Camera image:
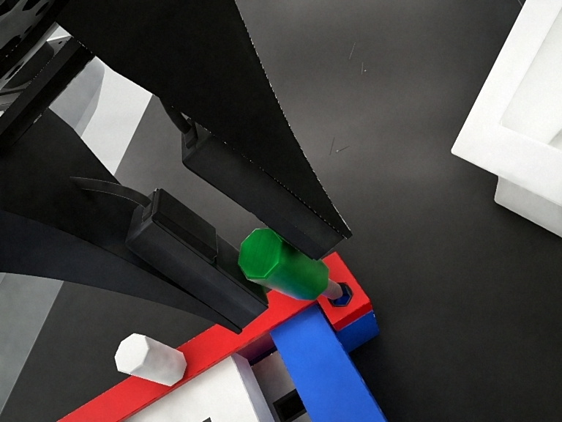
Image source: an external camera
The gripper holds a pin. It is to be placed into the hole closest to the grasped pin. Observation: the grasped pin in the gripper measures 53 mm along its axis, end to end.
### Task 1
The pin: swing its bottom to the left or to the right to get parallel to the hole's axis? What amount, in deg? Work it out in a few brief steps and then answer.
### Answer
Bottom at (339,293)
50 mm back along its center line: (265,255)
If it were straight, that would be at (307,227)
The difference has a component of 50.5 px to the left
At about 3.77 px/mm, that's 50.5 / 3.77 = 13.4 mm
Its rear end leans asin(13.4 / 50) = 16° that way, so its bottom points to the right
=> Left, 16 degrees

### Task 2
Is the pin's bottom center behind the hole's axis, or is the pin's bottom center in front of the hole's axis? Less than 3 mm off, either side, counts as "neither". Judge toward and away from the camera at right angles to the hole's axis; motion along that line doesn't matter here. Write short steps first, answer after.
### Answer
Bottom at (339,293), hole at (339,294)
Gap along the axis ≈ 0.3 mm
Pushed straight in, it lands at (339,294)
Its miss has a component of 0.4 px away from the viewer
Scale that way ≈ 2.61 px/mm
Offset = 0.4 / 2.61 = 0.2 mm
=> neither

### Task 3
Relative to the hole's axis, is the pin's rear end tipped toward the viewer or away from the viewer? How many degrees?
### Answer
Toward, 1 degree

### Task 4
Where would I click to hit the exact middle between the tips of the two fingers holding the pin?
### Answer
(288,266)

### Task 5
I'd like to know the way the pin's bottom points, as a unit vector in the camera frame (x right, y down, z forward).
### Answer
[0.51, 0.37, 0.77]
